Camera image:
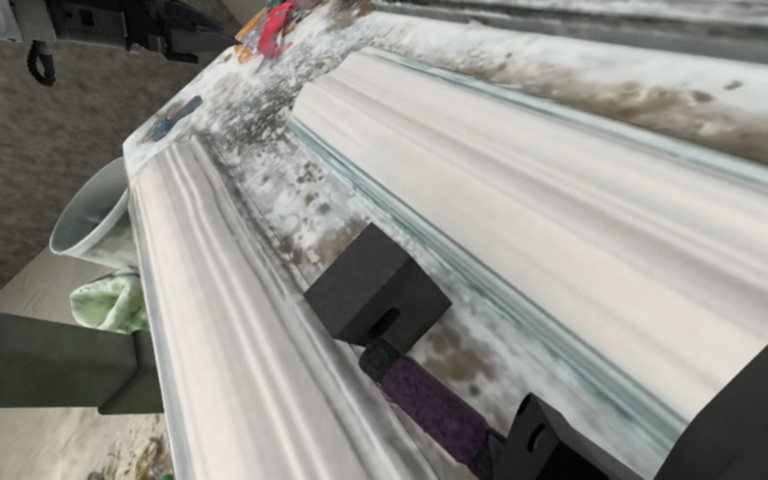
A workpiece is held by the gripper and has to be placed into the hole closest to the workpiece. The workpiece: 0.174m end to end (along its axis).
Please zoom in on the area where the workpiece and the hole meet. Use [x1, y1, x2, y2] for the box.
[280, 270, 490, 480]
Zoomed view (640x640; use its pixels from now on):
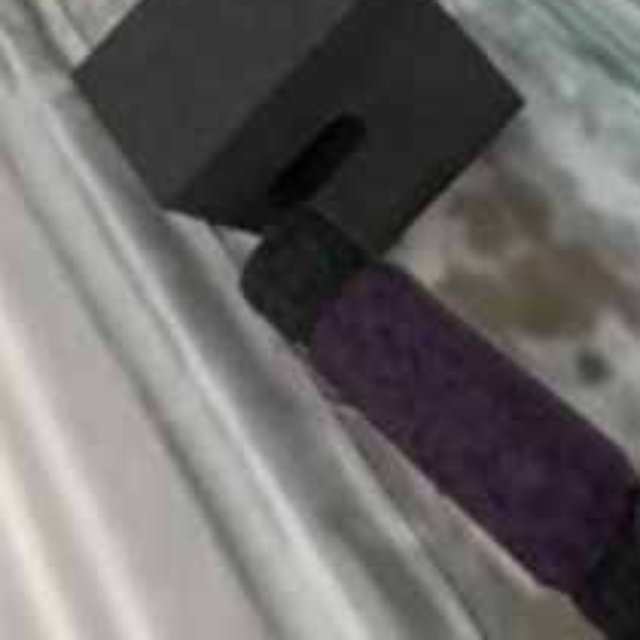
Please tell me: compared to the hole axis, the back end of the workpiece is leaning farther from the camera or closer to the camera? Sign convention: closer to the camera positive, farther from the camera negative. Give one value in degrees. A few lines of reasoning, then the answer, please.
If it were straight, the workpiece would be seen about 66° from end-on
It's seen about 74° from end-on
Its back end leans 74 - 66 = 8° farther from the camera, so its leading end points closer to the camera
Final answer: -8
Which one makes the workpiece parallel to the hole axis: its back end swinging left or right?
left
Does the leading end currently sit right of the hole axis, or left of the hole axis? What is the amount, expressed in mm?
14.0 mm left
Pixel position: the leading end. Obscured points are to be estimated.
x=266, y=238
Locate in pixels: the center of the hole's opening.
x=318, y=163
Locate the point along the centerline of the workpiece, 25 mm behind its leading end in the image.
x=389, y=347
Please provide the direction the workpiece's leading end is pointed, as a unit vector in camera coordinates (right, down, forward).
[-0.76, -0.49, 0.44]
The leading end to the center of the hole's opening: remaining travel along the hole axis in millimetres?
4.7 mm
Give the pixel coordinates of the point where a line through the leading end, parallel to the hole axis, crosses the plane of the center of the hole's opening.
x=250, y=216
